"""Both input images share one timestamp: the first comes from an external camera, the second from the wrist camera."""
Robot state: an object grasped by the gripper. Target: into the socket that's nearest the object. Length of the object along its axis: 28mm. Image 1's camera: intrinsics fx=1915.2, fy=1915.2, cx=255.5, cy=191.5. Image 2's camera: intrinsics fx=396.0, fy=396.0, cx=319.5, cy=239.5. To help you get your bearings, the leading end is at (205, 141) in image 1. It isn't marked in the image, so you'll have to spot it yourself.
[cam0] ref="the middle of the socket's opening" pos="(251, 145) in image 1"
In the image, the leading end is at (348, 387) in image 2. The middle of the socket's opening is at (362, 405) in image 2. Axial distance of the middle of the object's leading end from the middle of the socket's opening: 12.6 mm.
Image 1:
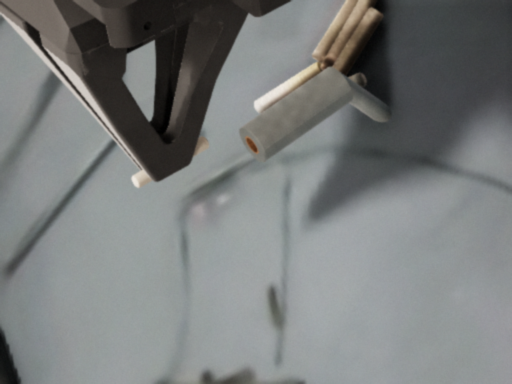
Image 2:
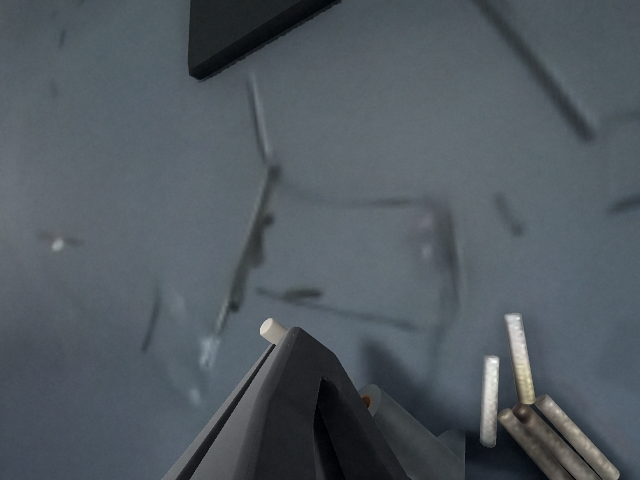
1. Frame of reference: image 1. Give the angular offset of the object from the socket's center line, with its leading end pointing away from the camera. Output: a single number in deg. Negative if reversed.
4

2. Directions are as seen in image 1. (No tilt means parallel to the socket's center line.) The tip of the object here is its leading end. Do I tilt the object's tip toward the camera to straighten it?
Yes.

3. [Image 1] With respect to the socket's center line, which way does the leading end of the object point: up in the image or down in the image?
down

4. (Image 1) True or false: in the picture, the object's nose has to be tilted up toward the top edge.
True

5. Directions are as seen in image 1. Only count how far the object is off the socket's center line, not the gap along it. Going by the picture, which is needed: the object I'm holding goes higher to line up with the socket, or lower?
lower
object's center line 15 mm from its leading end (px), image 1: (168, 163)
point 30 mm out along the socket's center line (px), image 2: (285, 339)
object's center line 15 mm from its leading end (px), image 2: (306, 355)
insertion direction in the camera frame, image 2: [0.69, 0.67, 0.25]
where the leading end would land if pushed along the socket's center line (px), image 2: (381, 416)
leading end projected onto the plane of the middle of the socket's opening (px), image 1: (236, 120)

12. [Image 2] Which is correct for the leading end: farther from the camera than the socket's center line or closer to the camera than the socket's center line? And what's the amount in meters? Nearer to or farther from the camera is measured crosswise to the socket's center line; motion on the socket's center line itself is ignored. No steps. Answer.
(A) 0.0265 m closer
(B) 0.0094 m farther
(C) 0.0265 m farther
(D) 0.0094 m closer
D

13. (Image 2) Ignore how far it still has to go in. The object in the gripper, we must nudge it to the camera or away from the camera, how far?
Away from the camera, 9.4 mm.
